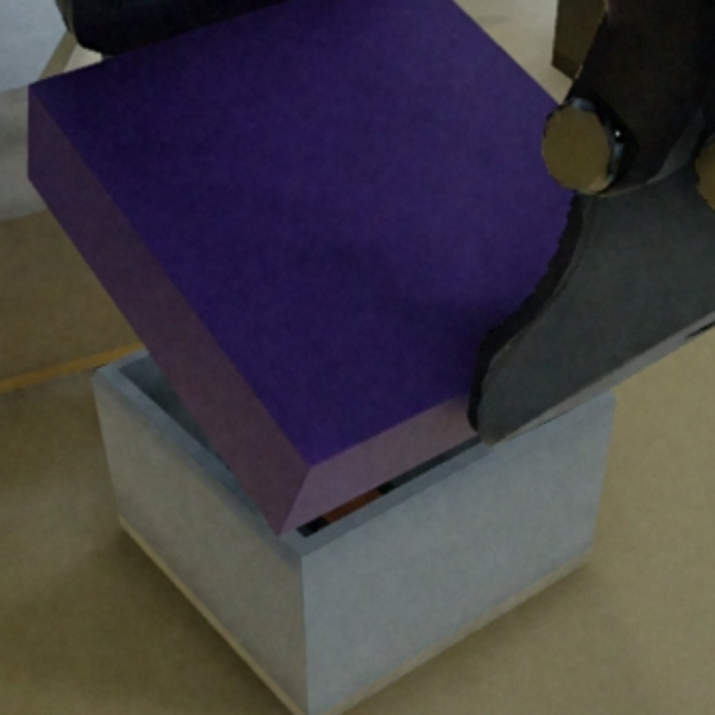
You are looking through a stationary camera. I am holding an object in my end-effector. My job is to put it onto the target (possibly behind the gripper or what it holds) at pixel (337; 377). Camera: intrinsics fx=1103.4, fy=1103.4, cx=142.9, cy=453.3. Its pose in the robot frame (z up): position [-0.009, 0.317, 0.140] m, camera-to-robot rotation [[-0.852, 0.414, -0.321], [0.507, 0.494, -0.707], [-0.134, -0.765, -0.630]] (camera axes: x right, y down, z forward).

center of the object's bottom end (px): (336, 259)
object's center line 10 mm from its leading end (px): (355, 211)
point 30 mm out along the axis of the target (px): (331, 202)
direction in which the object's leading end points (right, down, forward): [-0.10, 0.50, 0.86]
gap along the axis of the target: 21.2 mm
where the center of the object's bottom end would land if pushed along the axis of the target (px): (340, 377)
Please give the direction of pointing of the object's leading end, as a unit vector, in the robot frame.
[0.02, -0.41, -0.91]
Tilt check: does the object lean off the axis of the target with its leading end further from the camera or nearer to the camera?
further
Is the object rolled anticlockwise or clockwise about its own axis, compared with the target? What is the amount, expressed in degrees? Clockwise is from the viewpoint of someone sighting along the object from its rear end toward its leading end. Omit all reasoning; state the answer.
0 deg
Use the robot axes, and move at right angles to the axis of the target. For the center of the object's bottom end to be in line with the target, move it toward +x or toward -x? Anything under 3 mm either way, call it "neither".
neither
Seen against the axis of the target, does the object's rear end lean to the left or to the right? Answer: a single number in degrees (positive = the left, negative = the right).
-15
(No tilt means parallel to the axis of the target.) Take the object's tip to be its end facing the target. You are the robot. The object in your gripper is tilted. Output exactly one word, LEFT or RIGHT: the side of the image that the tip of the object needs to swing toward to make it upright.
RIGHT
